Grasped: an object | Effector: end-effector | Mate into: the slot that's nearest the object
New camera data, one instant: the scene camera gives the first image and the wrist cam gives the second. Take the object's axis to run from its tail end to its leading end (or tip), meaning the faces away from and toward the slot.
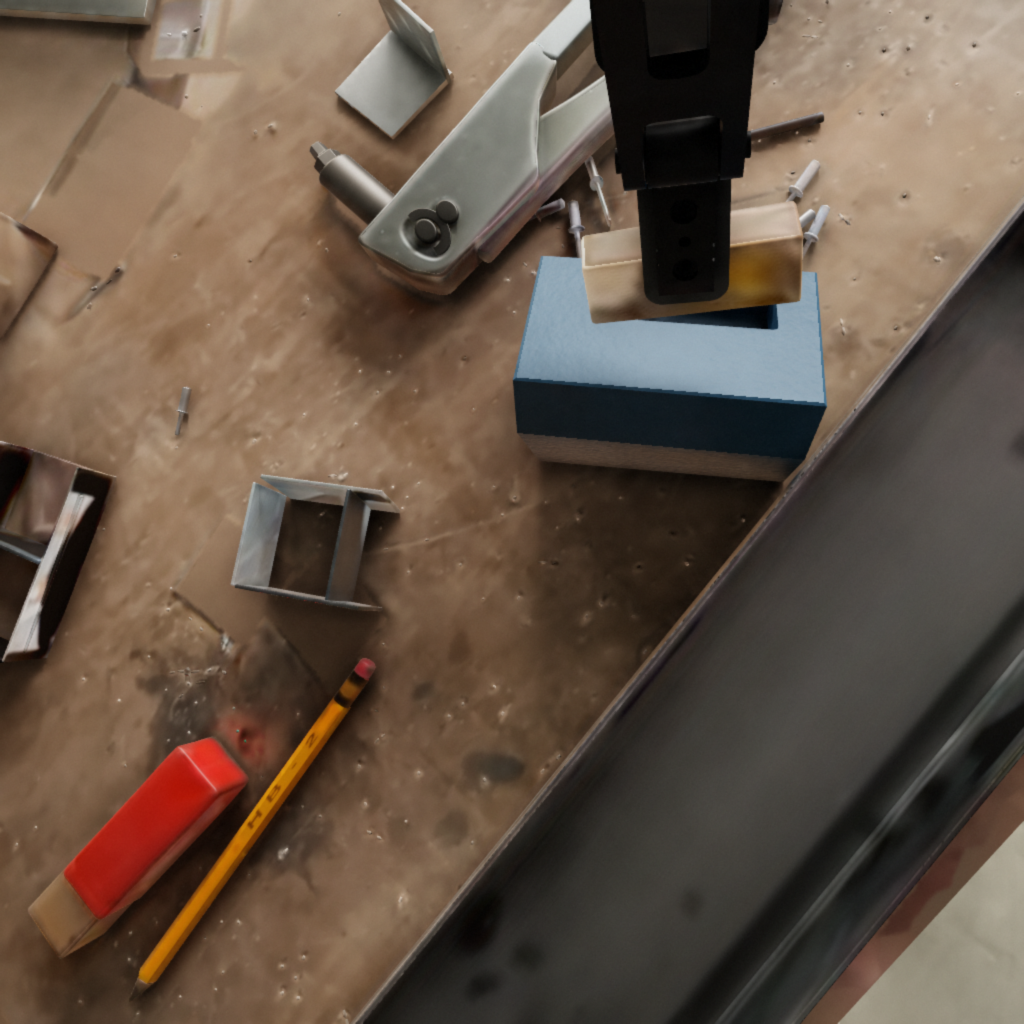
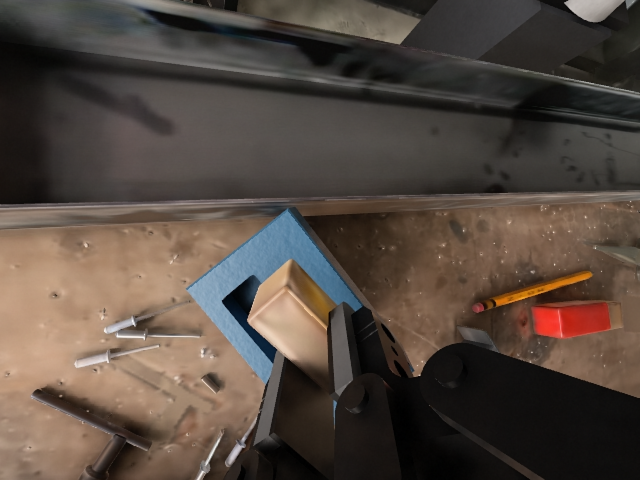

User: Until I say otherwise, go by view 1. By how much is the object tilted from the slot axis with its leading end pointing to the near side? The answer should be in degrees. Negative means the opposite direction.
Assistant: 4

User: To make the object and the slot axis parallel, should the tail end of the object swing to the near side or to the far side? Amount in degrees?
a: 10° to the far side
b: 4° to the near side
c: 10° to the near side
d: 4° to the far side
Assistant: b

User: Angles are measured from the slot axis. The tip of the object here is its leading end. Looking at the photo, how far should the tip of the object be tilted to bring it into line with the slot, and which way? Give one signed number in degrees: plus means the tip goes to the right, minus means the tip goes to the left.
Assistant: -12°

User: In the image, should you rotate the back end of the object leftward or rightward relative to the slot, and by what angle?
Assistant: Rightward, 12°

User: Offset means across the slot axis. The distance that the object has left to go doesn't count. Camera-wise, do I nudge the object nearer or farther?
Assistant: farther

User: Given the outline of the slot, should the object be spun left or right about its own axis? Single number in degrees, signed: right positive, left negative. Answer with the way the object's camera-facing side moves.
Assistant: -2

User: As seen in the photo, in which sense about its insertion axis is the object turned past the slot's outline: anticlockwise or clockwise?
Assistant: anticlockwise
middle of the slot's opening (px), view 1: [682, 302]
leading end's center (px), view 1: [690, 297]
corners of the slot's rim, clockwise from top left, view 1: [594, 276], [776, 287], [778, 330], [588, 316]
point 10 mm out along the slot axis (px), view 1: [686, 278]
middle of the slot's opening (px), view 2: [278, 338]
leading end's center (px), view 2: [328, 325]
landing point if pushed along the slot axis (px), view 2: [328, 301]
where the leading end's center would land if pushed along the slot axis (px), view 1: [678, 366]

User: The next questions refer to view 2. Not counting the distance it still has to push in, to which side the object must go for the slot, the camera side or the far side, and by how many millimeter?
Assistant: To the far side, 23.4 mm.

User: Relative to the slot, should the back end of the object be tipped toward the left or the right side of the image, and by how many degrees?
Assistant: Toward the left side, 6 degrees

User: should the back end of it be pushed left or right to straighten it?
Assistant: left

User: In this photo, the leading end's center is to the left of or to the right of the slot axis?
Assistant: right
